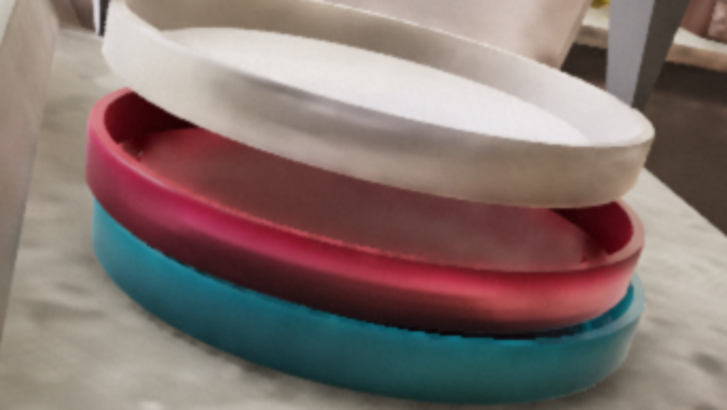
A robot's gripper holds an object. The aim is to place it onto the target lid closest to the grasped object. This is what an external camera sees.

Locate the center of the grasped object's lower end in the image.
(374, 113)
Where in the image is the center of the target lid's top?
(375, 162)
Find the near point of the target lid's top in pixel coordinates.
(357, 251)
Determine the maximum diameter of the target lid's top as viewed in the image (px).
569 px
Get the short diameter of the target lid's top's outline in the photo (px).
149 px
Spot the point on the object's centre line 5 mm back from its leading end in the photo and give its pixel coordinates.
(382, 81)
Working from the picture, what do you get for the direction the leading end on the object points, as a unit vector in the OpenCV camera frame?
[-0.25, 0.92, 0.30]
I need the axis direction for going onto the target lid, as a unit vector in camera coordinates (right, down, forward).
[-0.23, 0.92, 0.31]
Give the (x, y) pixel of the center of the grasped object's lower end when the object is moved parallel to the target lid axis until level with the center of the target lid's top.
(367, 147)
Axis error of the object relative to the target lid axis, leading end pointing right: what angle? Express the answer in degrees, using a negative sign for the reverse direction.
-1
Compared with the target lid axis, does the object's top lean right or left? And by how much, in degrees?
right, 1°
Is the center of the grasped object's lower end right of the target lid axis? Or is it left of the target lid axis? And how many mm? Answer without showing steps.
left, 1.7 mm
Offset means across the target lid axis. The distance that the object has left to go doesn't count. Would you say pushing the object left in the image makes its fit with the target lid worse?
Yes
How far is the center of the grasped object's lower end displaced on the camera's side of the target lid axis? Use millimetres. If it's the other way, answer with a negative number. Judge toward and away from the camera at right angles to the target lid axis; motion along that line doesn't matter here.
-7.4
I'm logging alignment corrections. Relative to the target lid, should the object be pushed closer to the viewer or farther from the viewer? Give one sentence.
It should be pushed closer to the viewer.
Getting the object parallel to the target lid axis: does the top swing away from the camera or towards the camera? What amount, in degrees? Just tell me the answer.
towards, 1°
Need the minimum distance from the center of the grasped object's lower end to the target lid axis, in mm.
7.6 mm
